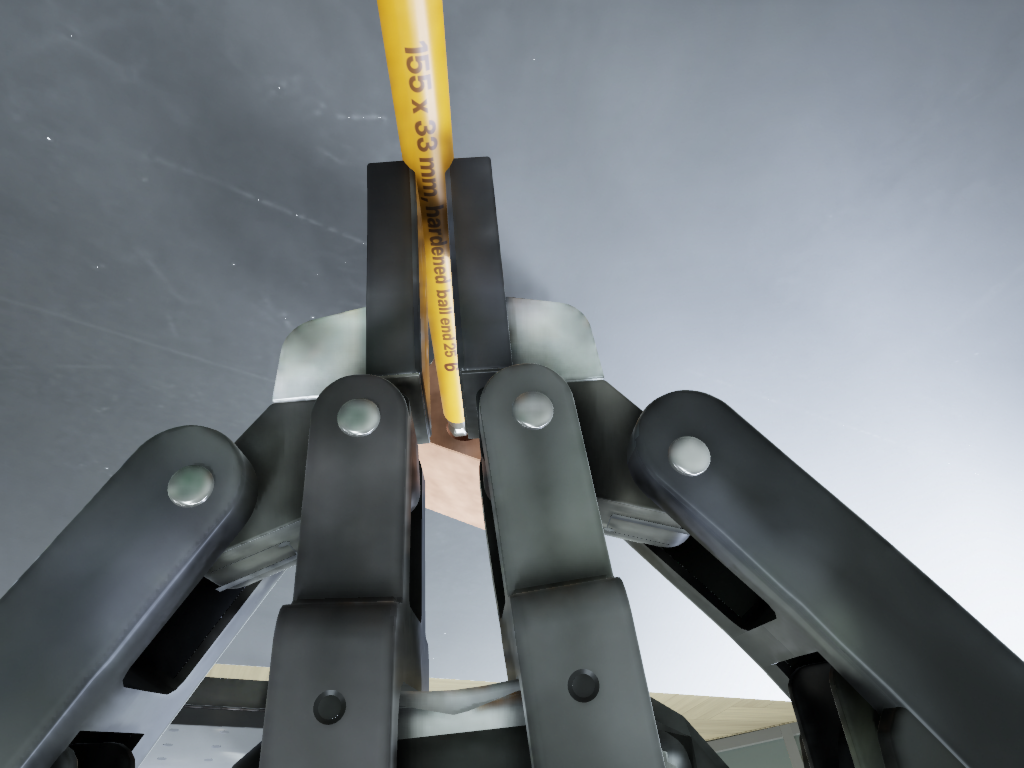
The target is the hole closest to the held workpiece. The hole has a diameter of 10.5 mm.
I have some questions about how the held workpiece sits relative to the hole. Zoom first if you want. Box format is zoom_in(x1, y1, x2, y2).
zoom_in(390, 340, 530, 480)
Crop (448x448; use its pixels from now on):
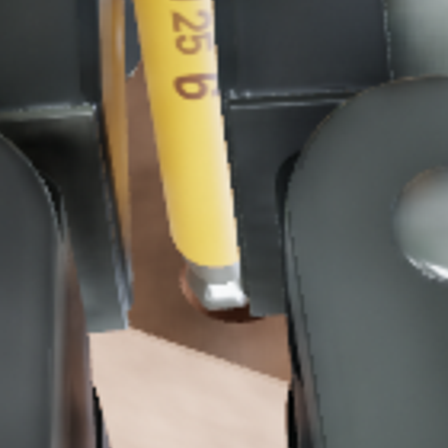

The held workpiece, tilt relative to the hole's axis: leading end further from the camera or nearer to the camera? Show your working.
If it were straight, the held workpiece would be seen about 38° from end-on
It's seen about 24° from end-on
Its tail end leans 38 - 24 = 14° nearer to the camera, so its leading end points further from the camera
Final answer: further

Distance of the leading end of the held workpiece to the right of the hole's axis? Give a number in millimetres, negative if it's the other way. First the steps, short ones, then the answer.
Leading end at (224, 282), hole at (240, 275)
Gap along the axis ≈ 3.3 mm
Pushed straight in, it lands at (226, 306)
Its miss has a component of 17.5 px to the left
Scale that way ≈ 11.48 px/mm
Offset = 17.5 / 11.48 = 1.5 mm
Final answer: -1.5

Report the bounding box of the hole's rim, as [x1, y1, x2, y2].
[181, 229, 300, 322]

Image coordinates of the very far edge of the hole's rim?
(235, 229)

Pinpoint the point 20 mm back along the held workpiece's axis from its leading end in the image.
(212, 180)

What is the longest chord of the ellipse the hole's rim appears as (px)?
120

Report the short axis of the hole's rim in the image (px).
93

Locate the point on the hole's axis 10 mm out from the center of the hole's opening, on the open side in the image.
(233, 201)

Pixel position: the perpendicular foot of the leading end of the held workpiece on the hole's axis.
(238, 251)

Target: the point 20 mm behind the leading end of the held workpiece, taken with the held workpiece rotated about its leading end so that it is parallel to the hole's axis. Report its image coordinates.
(206, 126)
